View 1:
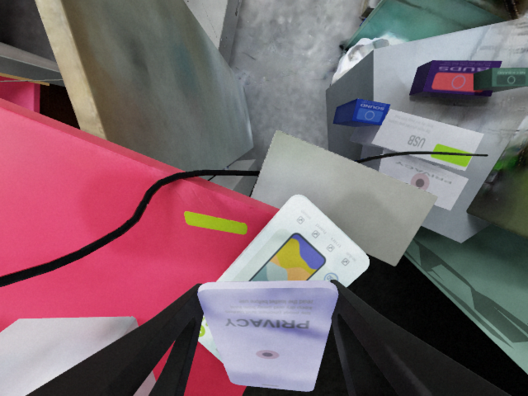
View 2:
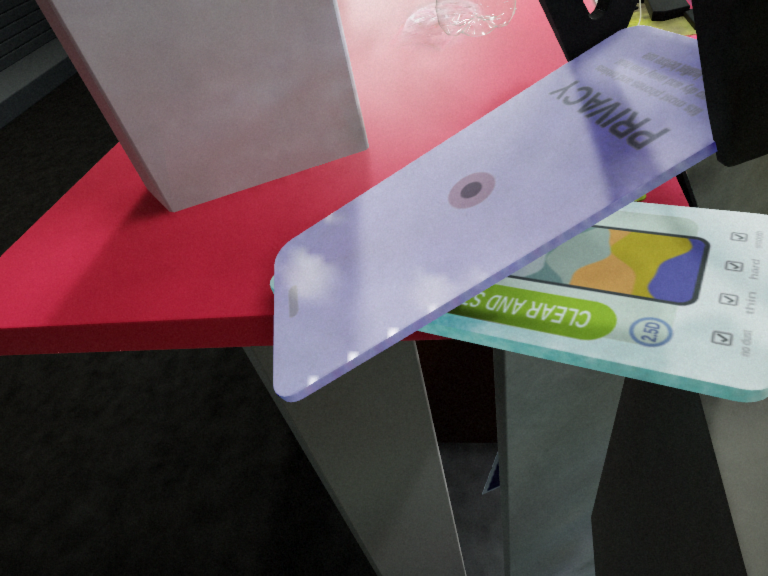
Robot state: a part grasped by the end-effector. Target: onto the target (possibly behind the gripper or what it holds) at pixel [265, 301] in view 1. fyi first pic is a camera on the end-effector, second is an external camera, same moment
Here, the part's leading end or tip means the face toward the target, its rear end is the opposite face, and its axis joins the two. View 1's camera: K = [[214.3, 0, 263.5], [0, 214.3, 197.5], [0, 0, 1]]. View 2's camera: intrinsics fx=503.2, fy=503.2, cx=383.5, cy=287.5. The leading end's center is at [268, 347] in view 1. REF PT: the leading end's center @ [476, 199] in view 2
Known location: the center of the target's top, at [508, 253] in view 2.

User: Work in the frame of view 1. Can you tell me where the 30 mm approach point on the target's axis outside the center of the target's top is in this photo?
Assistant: [263, 337]
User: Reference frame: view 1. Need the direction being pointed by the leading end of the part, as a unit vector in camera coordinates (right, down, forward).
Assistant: [0.06, -0.58, 0.81]
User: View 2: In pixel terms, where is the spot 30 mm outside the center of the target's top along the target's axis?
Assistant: [507, 177]
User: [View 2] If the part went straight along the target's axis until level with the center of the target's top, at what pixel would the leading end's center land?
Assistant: [481, 267]
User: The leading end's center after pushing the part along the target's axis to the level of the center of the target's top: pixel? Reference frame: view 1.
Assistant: [269, 313]
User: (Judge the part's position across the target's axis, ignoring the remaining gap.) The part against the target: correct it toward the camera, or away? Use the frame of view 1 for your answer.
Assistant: toward the camera
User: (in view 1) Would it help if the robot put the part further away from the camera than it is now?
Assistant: No
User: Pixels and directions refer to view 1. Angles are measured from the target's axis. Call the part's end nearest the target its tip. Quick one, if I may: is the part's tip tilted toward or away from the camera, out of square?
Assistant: Toward
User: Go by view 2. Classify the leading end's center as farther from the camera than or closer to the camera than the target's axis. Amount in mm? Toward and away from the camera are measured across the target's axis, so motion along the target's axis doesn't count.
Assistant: 7 mm closer
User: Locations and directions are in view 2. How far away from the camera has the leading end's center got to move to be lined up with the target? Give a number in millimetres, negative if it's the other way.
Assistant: 7
